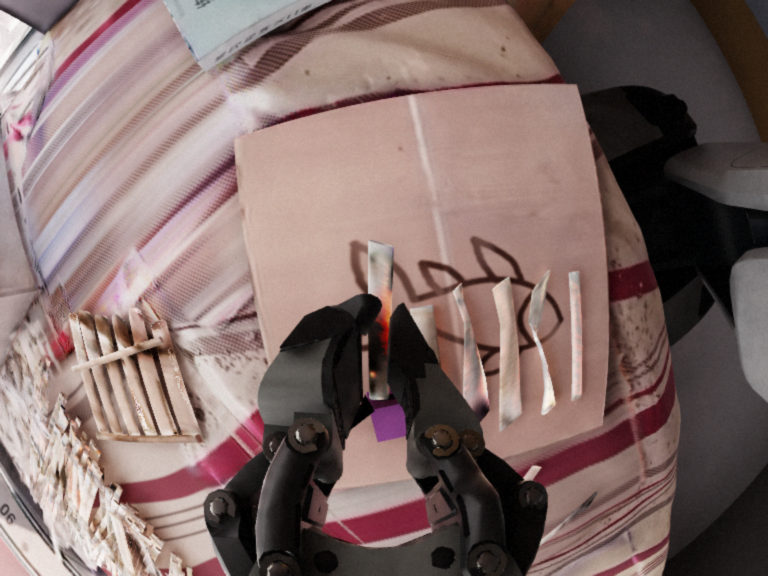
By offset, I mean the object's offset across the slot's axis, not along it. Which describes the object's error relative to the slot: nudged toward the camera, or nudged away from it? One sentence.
It's nudged toward the camera.
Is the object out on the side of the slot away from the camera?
No
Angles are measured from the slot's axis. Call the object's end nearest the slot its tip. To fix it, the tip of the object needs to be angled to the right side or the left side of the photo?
It needs to be angled to the right side.
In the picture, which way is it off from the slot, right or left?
left
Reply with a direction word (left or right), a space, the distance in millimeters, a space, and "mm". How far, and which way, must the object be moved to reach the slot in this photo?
right 4.1 mm
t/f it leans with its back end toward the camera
false
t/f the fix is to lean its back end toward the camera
true
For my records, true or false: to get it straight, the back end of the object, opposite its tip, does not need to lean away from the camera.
True
